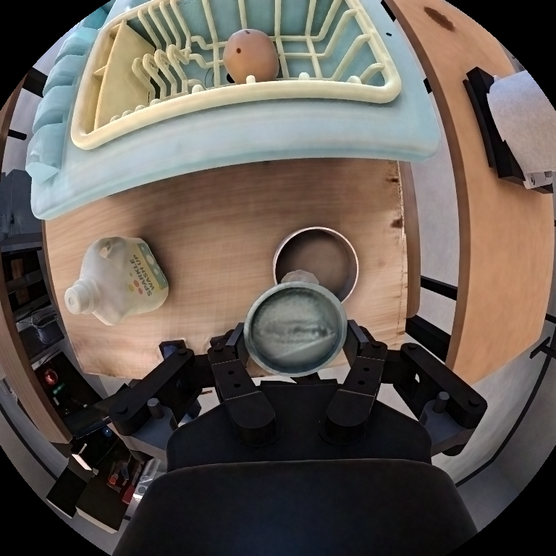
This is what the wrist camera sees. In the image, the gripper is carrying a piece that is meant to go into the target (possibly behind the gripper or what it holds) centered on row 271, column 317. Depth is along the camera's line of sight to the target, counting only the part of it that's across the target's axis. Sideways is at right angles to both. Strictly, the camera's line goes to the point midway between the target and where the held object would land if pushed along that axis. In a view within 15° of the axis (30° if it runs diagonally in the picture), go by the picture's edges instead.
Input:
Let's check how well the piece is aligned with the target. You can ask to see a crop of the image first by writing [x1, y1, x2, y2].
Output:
[180, 200, 430, 450]
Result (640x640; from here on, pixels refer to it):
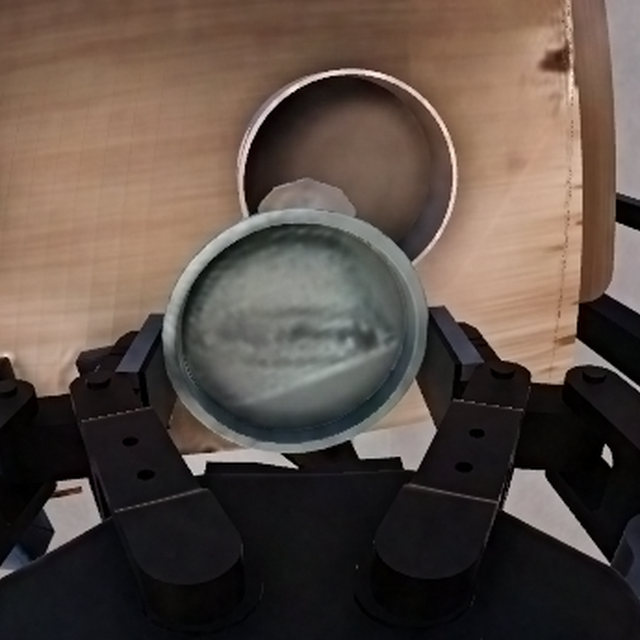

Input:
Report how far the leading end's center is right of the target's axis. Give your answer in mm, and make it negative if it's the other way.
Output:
-32.8

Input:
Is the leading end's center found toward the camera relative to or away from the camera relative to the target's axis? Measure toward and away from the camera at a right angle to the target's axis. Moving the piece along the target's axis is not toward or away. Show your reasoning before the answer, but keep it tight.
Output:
Leading end at (295, 329), target at (352, 183)
Gap along the axis ≈ 18.5 mm
Pushed straight in, it lands at (287, 303)
Its miss has a component of 68.9 px away from the camera
Scale that way ≈ 3.42 px/mm
Offset = 68.9 / 3.42 = 20.1 mm
=> Away

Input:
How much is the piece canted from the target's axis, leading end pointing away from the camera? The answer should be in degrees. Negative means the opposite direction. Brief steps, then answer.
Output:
Leading end at (295, 329)
10 mm back along its center line: (300, 345)
If it were straight, that would be at (300, 346)
The difference has a component of 0.4 px toward the camera
At about 3.75 px/mm, that's 0.4 / 3.75 = 0.1 mm
Its rear end leans asin(0.1 / 10) = 1° that way, so its leading end points away from the camera
=> 1

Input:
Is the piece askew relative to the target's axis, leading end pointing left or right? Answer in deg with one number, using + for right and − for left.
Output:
-1

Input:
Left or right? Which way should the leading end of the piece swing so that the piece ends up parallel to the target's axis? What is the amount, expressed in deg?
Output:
Right, 1 degree
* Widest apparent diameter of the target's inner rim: 215 px
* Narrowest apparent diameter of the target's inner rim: 206 px
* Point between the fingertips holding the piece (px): (298, 346)
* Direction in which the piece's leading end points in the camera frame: [-0.05, -0.18, 0.98]
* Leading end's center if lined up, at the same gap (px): (368, 195)
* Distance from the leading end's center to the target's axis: 38.5 mm
